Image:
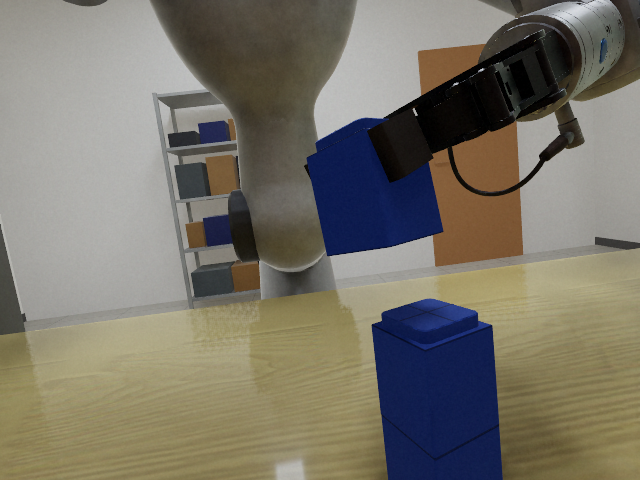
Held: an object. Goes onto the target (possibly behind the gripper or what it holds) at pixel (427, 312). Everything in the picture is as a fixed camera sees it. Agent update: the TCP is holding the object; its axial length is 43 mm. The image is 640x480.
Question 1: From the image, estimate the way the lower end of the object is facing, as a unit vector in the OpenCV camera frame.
[0.21, 0.98, 0.01]
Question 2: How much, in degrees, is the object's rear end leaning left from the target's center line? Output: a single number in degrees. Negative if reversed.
7
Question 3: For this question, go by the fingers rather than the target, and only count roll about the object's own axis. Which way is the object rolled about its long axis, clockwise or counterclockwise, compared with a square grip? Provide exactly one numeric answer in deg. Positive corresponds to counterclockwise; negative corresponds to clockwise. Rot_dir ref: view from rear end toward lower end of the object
6
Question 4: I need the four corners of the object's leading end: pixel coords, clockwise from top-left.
[326, 256], [380, 242], [444, 231], [390, 247]
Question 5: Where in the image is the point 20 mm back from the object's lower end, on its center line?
[373, 192]
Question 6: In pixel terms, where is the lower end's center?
[384, 244]
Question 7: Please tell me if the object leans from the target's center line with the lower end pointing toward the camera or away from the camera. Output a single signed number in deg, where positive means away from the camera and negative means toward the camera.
-6
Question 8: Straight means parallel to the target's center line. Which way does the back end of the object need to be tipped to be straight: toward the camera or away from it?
The back end needs to be tipped toward the camera.
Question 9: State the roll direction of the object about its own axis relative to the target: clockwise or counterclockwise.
Counterclockwise
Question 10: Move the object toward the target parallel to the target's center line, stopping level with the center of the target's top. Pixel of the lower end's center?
[391, 313]
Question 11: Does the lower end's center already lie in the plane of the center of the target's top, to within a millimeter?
No
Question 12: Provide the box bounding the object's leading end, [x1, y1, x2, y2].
[326, 231, 444, 256]
